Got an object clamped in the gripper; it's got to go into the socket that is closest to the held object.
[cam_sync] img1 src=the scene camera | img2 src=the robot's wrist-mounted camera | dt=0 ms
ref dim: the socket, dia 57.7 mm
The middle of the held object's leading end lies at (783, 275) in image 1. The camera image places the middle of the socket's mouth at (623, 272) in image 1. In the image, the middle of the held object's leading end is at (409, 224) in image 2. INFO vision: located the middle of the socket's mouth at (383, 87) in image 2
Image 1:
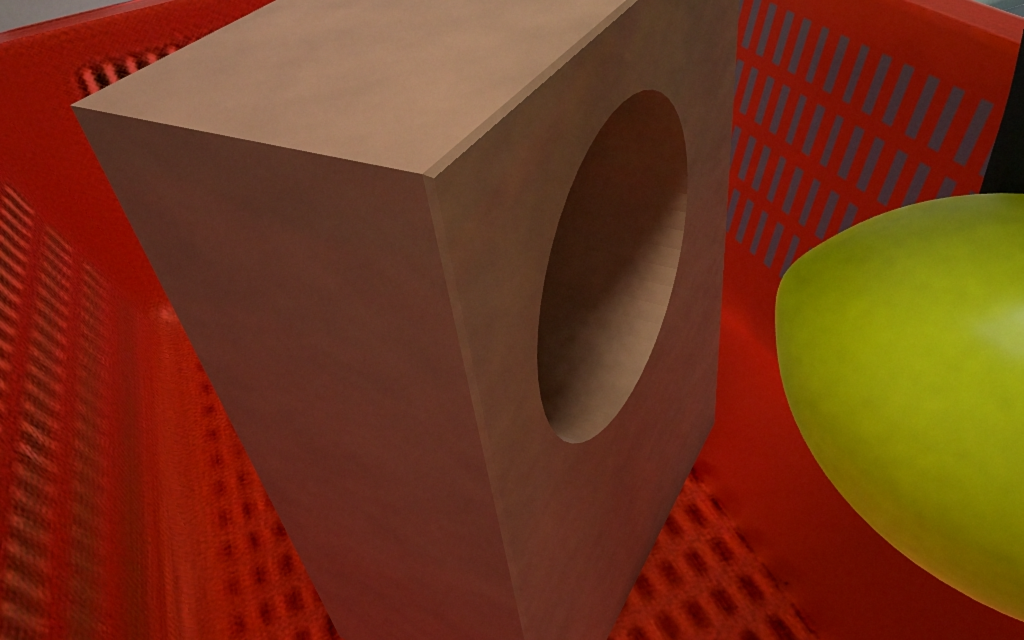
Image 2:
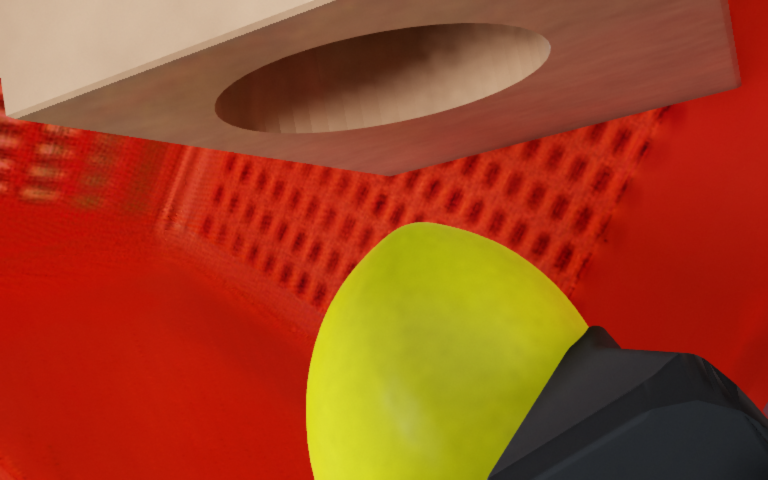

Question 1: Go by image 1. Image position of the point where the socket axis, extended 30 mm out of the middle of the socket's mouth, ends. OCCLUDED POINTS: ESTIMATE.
(813, 316)

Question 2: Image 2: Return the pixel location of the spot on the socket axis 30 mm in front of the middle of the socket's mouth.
(414, 258)

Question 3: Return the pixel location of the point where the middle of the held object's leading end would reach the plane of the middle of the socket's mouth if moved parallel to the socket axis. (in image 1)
(628, 242)

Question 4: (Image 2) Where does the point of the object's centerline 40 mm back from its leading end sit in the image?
(467, 440)

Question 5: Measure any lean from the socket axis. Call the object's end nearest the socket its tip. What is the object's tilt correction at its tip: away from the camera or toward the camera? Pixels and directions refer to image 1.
The tip needs 9.1° away from the camera.

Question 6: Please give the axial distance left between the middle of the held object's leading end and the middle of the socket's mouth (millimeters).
25 mm

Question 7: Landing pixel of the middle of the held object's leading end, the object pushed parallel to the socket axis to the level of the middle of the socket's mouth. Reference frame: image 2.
(383, 79)

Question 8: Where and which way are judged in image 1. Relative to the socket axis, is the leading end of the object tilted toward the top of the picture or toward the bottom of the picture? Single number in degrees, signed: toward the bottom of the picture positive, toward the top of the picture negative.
-15.0

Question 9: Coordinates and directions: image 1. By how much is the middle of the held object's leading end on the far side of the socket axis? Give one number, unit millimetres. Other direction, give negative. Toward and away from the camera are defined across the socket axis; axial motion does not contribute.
-1

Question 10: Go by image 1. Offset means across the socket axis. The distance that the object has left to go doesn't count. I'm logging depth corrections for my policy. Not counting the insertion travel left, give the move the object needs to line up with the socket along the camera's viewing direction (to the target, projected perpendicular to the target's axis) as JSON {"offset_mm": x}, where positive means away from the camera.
{"offset_mm": 1}

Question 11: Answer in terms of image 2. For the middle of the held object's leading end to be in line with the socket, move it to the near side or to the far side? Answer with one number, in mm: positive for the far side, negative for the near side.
5
